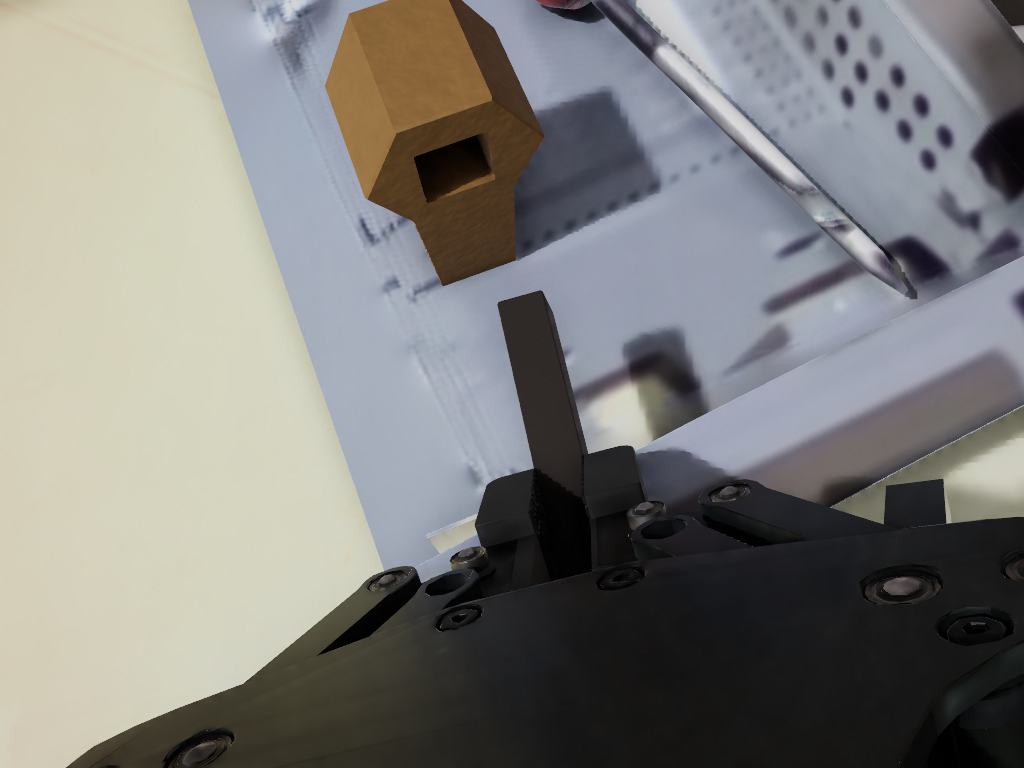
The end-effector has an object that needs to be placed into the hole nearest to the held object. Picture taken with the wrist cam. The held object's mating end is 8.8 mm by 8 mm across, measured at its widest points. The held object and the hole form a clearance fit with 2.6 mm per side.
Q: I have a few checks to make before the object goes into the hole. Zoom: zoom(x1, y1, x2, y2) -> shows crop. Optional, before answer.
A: zoom(290, 30, 840, 580)
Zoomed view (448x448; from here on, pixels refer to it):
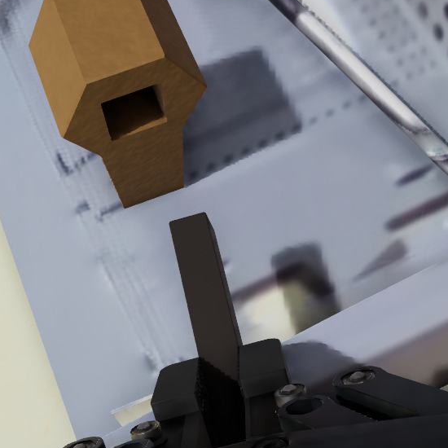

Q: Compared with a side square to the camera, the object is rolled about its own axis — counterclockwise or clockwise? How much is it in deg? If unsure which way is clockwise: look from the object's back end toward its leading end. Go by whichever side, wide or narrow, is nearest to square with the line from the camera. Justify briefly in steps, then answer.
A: Across its leading end, its midline runs from (173, 230) to (209, 219)
Square to the camera, that would run from (173, 229) to (210, 221)
So it's rolled about 8° counterclockwise
So: 8° counterclockwise

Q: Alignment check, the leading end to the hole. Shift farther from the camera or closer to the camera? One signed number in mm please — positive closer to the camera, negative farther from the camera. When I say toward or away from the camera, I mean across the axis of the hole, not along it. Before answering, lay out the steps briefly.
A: Leading end at (191, 225), hole at (135, 113)
Gap along the axis ≈ 28.7 mm
Pushed straight in, it lands at (146, 115)
Its miss has a component of 6.9 px farther from the camera
Scale that way ≈ 2.75 px/mm
Offset = 6.9 / 2.75 = 2.5 mm
So: 2.5

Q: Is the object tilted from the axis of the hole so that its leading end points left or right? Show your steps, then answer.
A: Leading end at (191, 225)
30 mm back along its center line: (222, 364)
If it were straight, that would be at (246, 357)
The difference has a component of 25.5 px left
At about 5.32 px/mm, that's 25.5 / 5.32 = 4.8 mm
Its back end leans asin(4.8 / 30) = 9° that way, so its leading end points right
So: right

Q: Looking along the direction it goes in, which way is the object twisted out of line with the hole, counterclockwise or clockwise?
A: It's twisted 10° counterclockwise out of line.

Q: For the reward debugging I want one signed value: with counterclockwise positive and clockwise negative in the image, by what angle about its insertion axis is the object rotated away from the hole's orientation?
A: 10°

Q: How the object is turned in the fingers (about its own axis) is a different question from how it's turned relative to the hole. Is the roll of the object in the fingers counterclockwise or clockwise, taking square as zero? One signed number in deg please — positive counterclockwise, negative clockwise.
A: 1

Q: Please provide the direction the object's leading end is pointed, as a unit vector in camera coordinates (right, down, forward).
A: [-0.19, -0.90, 0.39]

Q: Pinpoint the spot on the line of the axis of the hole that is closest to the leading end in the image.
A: (180, 223)

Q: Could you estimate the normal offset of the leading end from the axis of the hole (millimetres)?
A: 3.2
